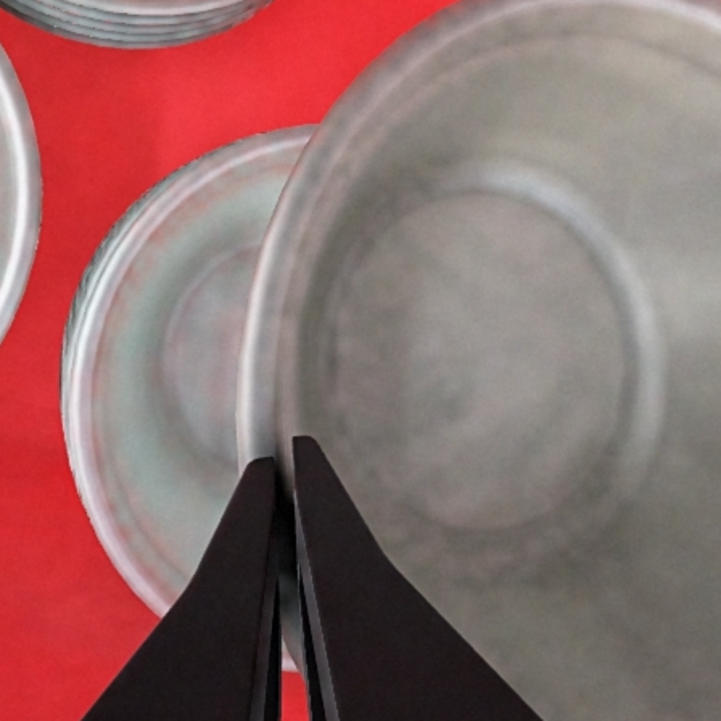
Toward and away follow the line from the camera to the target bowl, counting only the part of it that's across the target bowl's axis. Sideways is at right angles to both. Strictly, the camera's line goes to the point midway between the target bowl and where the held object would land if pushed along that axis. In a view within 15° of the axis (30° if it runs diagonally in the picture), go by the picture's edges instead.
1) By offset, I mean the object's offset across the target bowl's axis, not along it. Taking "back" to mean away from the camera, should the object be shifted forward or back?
forward
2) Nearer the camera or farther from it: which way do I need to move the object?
Nearer the camera.
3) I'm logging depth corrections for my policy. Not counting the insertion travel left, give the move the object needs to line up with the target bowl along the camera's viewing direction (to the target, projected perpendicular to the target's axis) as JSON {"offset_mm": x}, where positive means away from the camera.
{"offset_mm": -14.7}
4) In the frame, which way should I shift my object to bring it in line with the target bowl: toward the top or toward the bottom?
bottom
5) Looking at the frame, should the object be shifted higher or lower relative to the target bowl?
Lower
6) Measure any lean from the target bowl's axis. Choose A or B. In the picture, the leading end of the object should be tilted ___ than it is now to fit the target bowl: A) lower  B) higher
B
